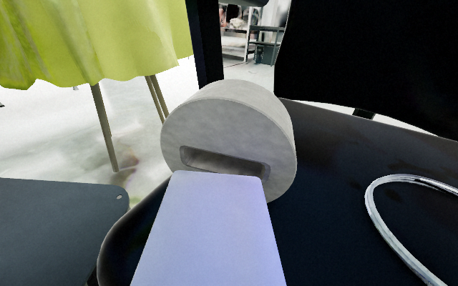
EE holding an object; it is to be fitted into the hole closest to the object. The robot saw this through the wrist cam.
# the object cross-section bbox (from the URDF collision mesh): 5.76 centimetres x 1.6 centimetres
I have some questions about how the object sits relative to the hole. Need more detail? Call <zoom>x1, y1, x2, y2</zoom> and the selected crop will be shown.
<zoom>110, 56, 340, 286</zoom>
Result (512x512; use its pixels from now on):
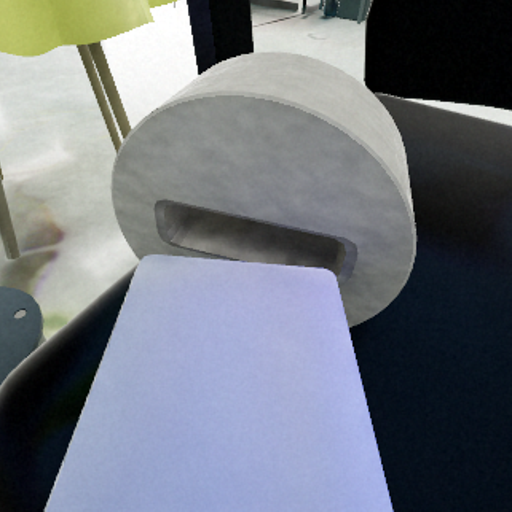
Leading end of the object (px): (238, 274)
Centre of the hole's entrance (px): (250, 242)
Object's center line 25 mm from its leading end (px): (234, 351)
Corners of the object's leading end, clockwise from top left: (143, 250), (333, 266), (323, 296), (146, 283)
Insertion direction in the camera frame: [0.25, -0.56, 0.79]
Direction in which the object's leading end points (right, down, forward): [-0.02, -0.56, 0.83]

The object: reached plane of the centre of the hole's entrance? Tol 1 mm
No
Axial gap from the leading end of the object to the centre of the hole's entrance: 12.8 mm
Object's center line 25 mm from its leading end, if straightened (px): (207, 350)
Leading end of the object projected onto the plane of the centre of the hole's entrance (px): (250, 246)

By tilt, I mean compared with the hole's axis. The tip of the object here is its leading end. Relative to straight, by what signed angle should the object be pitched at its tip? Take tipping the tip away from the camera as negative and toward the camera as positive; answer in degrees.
+6°

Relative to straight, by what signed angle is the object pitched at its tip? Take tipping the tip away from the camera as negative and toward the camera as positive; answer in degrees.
-6°

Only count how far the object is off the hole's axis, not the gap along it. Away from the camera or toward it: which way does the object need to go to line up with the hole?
toward

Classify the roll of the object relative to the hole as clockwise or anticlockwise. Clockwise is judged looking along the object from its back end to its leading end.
Clockwise

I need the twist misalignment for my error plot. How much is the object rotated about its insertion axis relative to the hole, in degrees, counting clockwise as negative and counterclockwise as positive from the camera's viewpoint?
-4°
